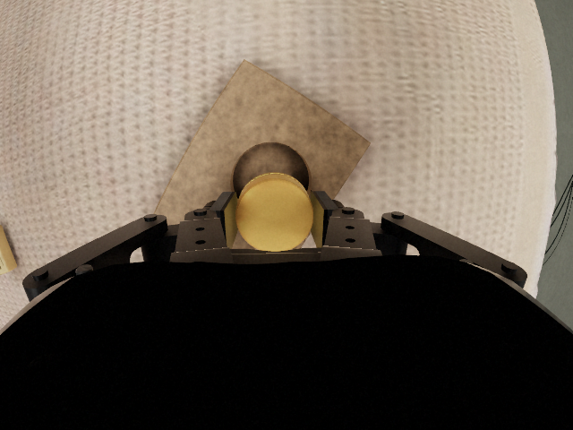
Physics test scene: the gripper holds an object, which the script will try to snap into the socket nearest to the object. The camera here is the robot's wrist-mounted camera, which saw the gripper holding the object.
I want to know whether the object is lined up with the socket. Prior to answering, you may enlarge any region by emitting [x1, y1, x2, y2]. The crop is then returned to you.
[180, 110, 370, 300]
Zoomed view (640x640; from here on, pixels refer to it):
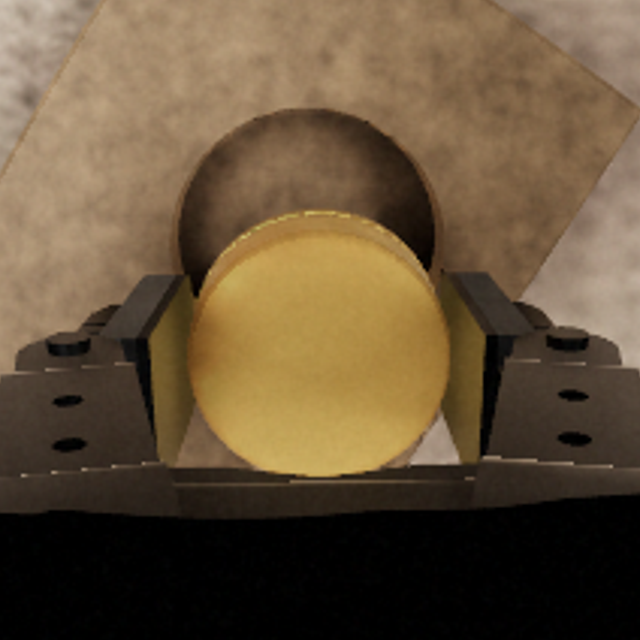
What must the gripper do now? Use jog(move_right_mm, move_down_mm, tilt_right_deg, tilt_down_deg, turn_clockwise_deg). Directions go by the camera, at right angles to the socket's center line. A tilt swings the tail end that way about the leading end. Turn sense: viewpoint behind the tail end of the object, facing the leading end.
jog(-1.4, -13.1, 0, -4, 0)
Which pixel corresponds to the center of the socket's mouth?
x=307, y=246
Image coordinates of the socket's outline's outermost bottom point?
x=309, y=379
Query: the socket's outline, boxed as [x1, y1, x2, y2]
[170, 107, 444, 379]
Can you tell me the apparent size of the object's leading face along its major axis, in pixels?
243
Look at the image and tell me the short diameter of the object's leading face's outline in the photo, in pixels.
231
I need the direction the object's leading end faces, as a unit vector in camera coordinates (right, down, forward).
[-0.07, -0.32, 0.95]
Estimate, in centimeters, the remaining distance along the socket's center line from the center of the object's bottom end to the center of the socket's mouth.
Hard to tell when looking along the axis: roughly 0 to 0.8 cm. A look from the side would help.
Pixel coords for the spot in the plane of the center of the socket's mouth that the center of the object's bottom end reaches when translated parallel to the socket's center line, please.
x=316, y=323
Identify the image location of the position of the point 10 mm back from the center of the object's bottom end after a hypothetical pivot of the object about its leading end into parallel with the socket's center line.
x=318, y=342
